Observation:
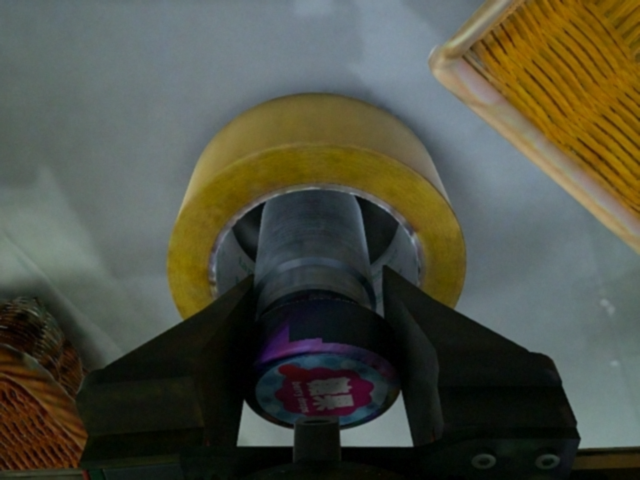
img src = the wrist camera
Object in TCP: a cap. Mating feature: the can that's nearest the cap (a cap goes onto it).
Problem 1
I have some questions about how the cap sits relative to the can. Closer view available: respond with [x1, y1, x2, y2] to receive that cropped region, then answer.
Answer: [260, 260, 470, 470]
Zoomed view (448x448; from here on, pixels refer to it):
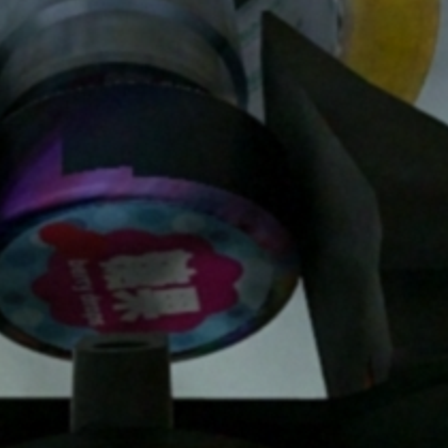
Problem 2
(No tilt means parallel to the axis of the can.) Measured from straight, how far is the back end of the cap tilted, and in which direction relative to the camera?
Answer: 10.4°, away from the camera
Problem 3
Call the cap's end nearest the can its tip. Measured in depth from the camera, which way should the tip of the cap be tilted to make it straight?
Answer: Away from the camera
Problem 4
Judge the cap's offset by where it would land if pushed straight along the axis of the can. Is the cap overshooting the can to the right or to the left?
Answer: right
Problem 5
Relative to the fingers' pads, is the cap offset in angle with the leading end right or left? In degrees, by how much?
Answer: left, 0.2 degrees
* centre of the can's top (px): (115, 162)
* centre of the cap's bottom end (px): (128, 186)
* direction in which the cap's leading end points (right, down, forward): [-0.02, -0.69, 0.73]
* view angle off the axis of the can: 42.4 degrees
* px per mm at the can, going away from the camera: 4.8
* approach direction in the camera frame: [-0.02, -0.54, 0.84]
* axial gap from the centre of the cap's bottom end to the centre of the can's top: 5.4 mm
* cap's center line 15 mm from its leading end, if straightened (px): (131, 260)
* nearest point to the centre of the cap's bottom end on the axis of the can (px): (116, 187)
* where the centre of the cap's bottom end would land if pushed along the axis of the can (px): (127, 162)
